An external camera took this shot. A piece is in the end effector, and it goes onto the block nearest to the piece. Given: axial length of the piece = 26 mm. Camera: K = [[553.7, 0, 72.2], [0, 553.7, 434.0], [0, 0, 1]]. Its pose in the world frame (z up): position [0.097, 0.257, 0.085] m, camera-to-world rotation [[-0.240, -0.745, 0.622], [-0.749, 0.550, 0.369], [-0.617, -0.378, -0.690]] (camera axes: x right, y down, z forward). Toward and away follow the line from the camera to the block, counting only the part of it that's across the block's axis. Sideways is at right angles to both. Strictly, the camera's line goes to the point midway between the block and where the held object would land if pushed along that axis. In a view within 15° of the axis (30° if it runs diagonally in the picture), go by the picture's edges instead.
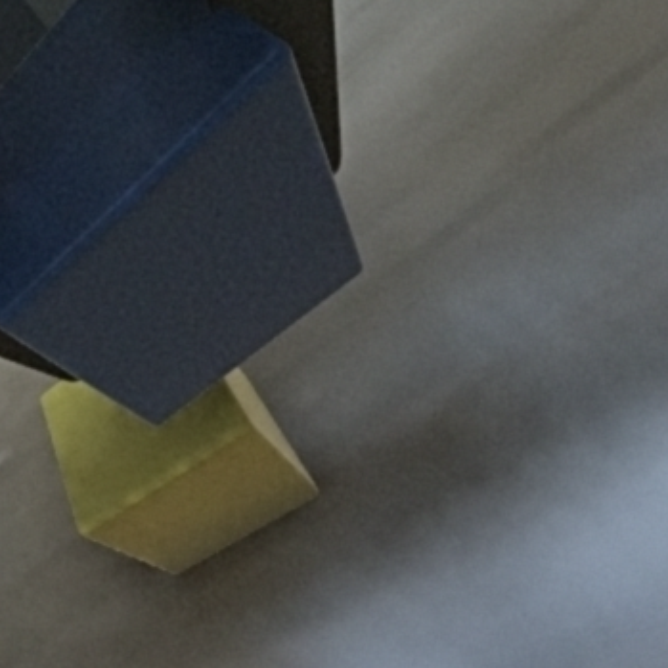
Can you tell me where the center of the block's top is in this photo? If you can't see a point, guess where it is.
(125, 408)
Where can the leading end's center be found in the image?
(197, 285)
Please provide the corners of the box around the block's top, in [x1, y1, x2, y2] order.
[36, 289, 253, 538]
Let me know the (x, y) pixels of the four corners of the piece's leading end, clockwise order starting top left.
(76, 296), (235, 150), (369, 270), (156, 432)
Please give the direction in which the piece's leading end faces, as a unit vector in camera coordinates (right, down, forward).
[0.58, 0.29, 0.76]
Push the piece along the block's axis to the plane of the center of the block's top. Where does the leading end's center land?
(239, 336)
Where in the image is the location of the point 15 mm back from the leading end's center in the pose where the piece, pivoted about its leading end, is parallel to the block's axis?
(124, 196)
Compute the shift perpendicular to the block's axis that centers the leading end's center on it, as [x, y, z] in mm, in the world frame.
[1.5, 18.0, 0.0]
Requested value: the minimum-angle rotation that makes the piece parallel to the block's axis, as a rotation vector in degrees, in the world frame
[0, 7, 0]
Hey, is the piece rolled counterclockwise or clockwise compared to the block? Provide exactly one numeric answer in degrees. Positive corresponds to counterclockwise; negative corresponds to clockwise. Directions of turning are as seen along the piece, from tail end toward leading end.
3.4
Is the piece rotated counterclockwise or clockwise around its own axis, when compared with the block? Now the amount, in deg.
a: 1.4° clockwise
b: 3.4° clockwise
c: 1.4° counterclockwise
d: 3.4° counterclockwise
d
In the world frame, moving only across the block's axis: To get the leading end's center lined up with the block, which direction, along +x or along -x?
+x
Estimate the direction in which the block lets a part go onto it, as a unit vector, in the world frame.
[0.00, 0.00, -1.00]
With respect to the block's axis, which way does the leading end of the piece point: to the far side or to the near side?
far side
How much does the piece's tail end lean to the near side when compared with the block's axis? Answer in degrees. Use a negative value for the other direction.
6.8
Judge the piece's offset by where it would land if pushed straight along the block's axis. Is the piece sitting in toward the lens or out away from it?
in
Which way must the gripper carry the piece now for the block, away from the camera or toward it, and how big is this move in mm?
Away from the camera, 5.8 mm.
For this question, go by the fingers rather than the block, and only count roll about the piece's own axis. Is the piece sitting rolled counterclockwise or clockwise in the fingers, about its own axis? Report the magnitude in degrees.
counterclockwise, 1.3°
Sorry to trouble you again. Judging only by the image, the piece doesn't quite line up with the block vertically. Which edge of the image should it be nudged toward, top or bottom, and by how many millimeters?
Bottom, 17.1 mm
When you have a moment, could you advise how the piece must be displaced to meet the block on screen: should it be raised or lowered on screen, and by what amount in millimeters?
Lowered, 17.1 mm
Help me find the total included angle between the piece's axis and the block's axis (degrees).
6.9°
